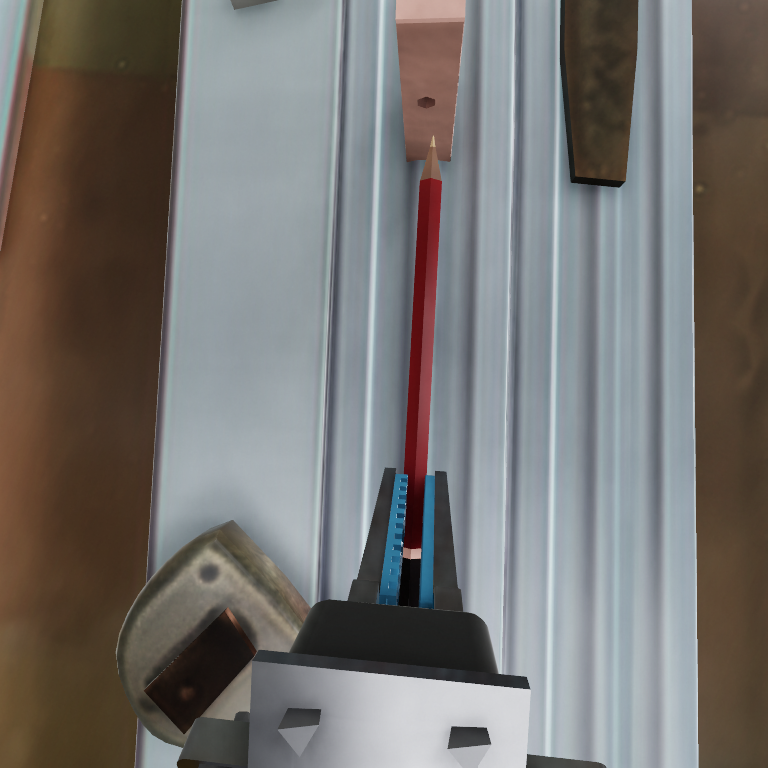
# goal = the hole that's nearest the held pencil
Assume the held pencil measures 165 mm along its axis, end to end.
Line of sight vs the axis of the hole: 58°
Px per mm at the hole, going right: 3.0
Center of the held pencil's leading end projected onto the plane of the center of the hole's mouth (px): (434, 99)
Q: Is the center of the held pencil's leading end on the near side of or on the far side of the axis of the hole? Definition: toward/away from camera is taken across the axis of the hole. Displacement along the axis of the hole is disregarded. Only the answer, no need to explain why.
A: Near side
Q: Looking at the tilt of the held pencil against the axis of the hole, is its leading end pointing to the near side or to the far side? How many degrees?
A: Far side, 1°
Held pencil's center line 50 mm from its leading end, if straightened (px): (428, 287)
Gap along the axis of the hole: 12 mm
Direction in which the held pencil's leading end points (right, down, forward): [0.06, -1.00, 0.06]
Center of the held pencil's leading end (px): (433, 136)
